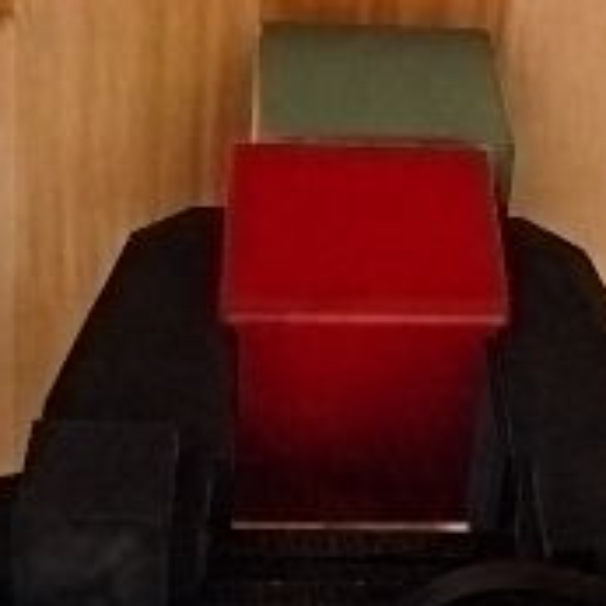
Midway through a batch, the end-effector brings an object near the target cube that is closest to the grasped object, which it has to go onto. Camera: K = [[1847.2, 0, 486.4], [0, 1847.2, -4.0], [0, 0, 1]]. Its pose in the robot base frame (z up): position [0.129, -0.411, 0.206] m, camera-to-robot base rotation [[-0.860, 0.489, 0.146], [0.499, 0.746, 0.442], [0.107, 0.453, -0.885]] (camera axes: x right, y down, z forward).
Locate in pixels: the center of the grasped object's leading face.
(353, 246)

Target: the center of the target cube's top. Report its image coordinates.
(378, 252)

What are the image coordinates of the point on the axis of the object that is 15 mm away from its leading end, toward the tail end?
(356, 334)

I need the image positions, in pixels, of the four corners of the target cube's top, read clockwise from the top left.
(254, 135), (519, 142), (492, 359), (244, 357)

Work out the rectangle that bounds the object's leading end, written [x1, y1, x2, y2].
[226, 135, 488, 349]

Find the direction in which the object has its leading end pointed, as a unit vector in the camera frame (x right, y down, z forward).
[-0.08, -0.51, 0.86]

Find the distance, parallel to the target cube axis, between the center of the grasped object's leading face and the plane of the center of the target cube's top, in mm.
2 mm

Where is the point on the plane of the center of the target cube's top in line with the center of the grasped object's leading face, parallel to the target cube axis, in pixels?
(352, 237)

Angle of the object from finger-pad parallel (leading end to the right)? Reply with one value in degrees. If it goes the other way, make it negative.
-1

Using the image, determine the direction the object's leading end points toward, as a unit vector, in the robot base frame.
[-0.05, -0.04, -1.00]

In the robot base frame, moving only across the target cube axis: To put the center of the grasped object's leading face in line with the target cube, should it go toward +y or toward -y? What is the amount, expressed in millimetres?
3 mm +y

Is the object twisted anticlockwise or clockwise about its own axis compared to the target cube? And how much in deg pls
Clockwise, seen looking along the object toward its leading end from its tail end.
1 degree anticlockwise

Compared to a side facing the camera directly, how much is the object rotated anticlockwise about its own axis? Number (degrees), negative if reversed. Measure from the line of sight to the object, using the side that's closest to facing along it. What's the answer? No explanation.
-4

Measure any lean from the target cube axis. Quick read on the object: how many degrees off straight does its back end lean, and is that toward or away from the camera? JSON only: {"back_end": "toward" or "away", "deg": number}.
{"back_end": "away", "deg": 3}

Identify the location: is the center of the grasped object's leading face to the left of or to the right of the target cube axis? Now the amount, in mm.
3 mm left

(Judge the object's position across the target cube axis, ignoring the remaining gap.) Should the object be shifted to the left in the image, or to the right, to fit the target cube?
It should be shifted to the right.

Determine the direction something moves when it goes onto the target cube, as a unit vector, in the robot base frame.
[0.00, 0.00, -1.00]

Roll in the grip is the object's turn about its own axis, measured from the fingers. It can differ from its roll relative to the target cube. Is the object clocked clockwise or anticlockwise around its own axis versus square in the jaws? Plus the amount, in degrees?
0 degrees

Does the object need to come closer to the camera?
No.
